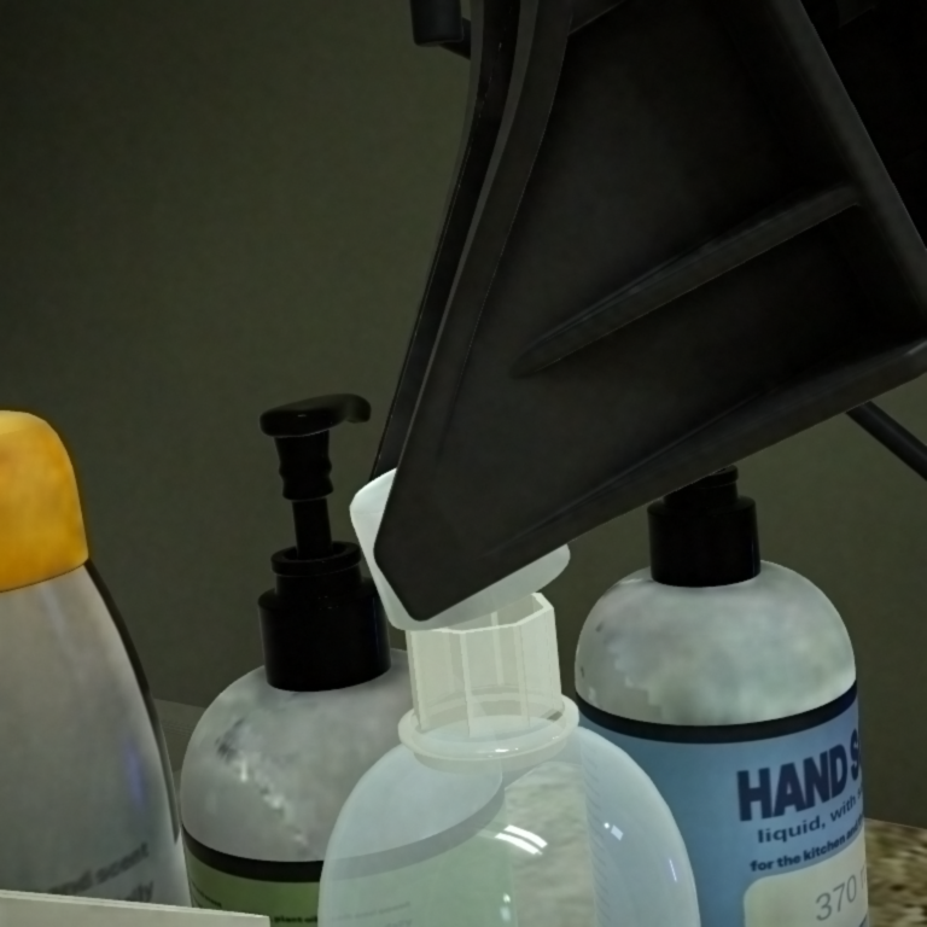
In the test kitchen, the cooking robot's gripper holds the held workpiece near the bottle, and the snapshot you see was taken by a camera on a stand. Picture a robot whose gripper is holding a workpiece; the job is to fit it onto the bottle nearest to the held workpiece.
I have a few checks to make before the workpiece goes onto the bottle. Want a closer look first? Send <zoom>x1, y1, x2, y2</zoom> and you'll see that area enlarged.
<zoom>310, 440, 630, 760</zoom>
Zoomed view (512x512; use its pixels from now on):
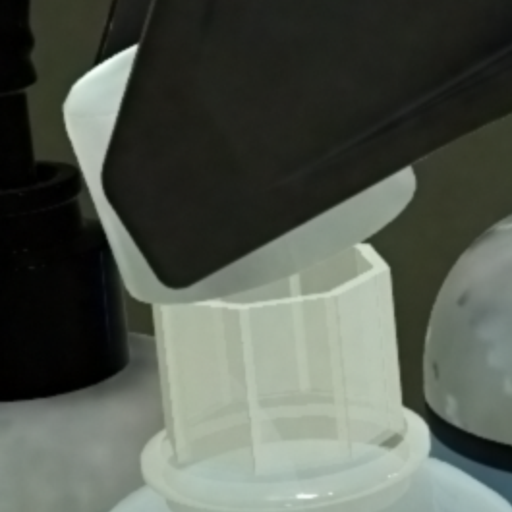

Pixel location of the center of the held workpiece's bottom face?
[271, 234]

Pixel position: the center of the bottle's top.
[267, 271]

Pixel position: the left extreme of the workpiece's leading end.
[127, 286]

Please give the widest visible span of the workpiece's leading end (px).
308 px

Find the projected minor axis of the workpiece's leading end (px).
88 px

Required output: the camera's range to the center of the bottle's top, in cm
20.9 cm

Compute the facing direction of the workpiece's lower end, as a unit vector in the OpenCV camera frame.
[0.35, 0.92, 0.20]

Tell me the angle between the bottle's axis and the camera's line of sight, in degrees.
74 deg

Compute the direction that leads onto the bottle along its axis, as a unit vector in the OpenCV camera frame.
[0.10, 0.98, 0.17]

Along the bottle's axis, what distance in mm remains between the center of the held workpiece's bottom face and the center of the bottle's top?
4 mm

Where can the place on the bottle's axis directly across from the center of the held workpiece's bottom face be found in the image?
[263, 228]

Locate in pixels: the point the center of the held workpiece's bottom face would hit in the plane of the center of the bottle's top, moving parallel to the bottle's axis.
[275, 278]

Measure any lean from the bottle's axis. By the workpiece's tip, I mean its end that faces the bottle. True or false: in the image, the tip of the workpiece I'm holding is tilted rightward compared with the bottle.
True

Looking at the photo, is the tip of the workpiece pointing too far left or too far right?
It's pointing too far right.

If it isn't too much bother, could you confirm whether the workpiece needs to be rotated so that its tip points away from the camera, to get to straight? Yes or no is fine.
No

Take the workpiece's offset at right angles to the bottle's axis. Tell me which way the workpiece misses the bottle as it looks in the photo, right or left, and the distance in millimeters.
Right, 1 millimeter

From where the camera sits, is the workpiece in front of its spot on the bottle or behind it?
in front

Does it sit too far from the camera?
No.
